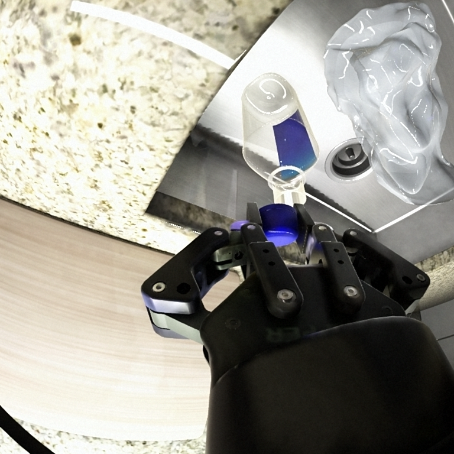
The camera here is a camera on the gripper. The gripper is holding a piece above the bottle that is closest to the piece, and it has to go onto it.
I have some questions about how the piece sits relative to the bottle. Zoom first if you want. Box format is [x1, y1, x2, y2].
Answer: [220, 140, 340, 260]
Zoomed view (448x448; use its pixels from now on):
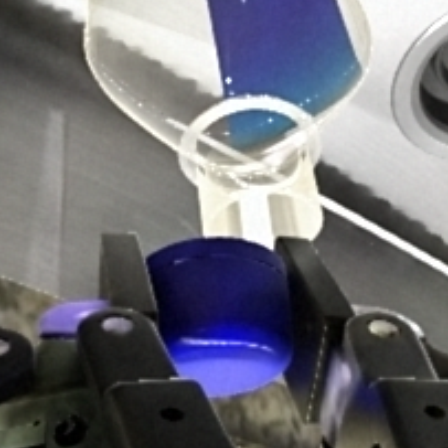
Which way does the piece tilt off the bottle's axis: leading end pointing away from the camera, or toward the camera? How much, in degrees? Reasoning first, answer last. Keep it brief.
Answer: If it were straight, the piece would be seen about 57° from end-on
It's seen about 61° from end-on
Its tail end leans 61 - 57 = 4° away from the camera, so its leading end points toward the camera
Answer: Toward, 4 degrees
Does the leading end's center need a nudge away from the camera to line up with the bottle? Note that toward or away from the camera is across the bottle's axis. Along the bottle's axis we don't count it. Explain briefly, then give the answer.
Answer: Leading end at (208, 277), bottle at (263, 225)
Gap along the axis ≈ 15.2 mm
Pushed straight on, it lands at (202, 214)
Its miss has a component of 18.4 px toward the camera
Scale that way ≈ 2.95 px/mm
Offset = 18.4 / 2.95 = 6.2 mm
Answer: Yes
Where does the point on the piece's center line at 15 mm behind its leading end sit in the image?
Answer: (215, 348)
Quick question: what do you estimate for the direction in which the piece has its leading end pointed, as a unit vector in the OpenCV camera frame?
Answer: [0.02, -0.89, 0.45]
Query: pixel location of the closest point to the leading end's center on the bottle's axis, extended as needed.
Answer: (272, 287)
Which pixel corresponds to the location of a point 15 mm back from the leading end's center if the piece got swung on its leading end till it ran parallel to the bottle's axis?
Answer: (215, 345)
